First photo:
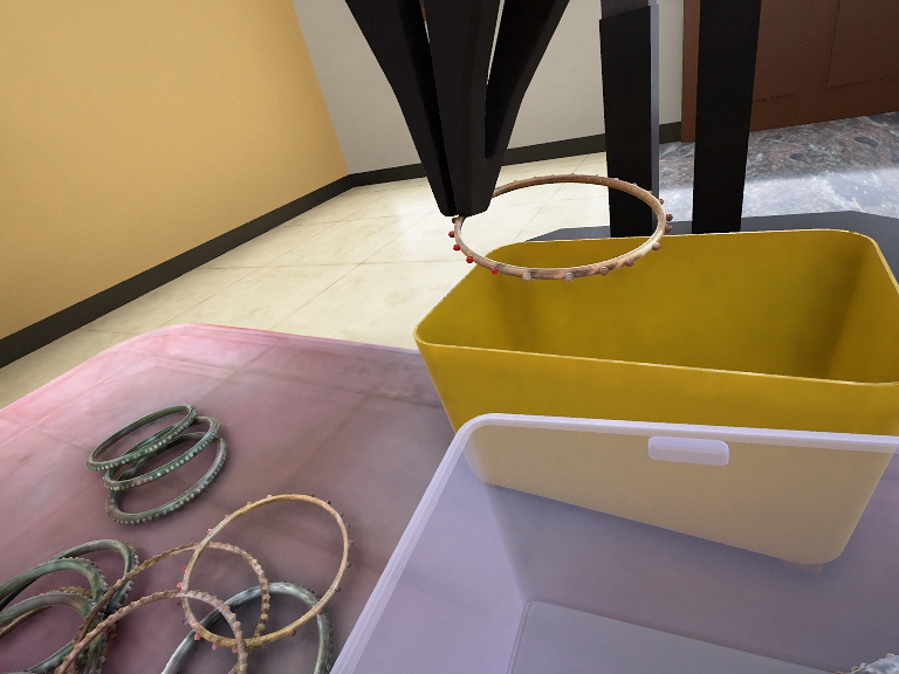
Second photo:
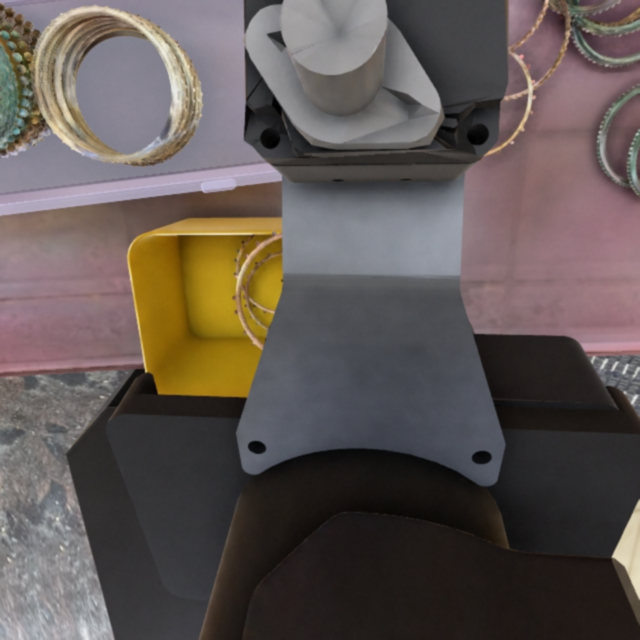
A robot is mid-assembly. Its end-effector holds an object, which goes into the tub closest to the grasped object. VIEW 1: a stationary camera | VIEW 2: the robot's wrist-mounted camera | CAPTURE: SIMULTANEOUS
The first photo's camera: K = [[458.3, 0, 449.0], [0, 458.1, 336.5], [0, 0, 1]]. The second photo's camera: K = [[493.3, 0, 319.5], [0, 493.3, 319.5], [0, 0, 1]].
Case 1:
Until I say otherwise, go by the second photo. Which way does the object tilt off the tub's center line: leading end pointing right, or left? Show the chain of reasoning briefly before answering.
Leading end at (304, 299)
10 mm back along its center line: (299, 304)
If it were straight, that would be at (303, 307)
The difference has a component of 4.5 px left
At about 2.64 px/mm, that's 4.5 / 2.64 = 1.7 mm
Its tail end leans asin(1.7 / 10) = 10° that way, so its leading end points right
Final answer: Right
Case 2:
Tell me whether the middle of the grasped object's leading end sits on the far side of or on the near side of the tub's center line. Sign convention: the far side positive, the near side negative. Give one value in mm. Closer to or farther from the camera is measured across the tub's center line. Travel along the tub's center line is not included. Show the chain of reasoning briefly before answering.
The second photo: leading end at (304, 299), tub at (273, 319)
The first photo: leading end at (554, 223), tub at (629, 287)
Let g be the gap along the axis, d the offset away from the second photo's camera, and s the offset to the right in the second photo
s ≈ 11.9 mm
In the second photo it looks -10.1 mm out along the axis: 0.36 g + 0.93 d - 0.07 s = -10.1
In the first photo it looks 18.7 mm out along the axis: 0.89 g + 0.43 d + 0.15 s = 18.7
Solving: g = 29.3 mm, d = -21.3 mm
Final answer: -21.3
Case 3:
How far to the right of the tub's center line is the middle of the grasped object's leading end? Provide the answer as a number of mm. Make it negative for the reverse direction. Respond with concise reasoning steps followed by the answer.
Leading end at (304, 299), tub at (273, 319)
Gap along the axis ≈ 29.2 mm
Pushed straight in, it lands at (304, 279)
Its miss has a component of 25.9 px right
Scale that way ≈ 2.18 px/mm
Offset = 25.9 / 2.18 = 11.9 mm
Final answer: 11.9
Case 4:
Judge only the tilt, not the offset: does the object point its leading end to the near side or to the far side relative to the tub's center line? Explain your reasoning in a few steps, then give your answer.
Leading end at (304, 299)
10 mm back along its center line: (299, 304)
If it were straight, that would be at (303, 307)
The difference has a component of 2.4 px to the near side
At about 2.5 px/mm, that's 2.4 / 2.5 = 1.0 mm
Its tail end leans asin(1.0 / 10) = 6° that way, so its leading end points to the far side
Final answer: Far side
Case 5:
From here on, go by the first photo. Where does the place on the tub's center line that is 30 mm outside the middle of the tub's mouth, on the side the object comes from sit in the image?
(625, 193)
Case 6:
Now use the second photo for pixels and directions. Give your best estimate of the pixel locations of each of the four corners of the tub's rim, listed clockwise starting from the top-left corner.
(127, 235), (411, 231), (401, 393), (151, 397)
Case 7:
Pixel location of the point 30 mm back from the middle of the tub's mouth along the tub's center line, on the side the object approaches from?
(269, 345)
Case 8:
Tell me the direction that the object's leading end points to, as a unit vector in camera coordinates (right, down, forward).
[0.13, -0.24, 0.96]
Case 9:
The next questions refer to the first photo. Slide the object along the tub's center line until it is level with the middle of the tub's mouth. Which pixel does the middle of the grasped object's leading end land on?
(565, 316)
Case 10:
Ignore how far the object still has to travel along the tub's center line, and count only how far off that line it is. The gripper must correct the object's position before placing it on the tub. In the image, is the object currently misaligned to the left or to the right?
To the left
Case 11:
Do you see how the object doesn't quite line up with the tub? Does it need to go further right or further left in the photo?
It needs to go further right.
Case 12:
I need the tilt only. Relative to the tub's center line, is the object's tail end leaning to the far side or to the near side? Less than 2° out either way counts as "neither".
Near side
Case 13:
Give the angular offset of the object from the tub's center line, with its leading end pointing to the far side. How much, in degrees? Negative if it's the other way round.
9
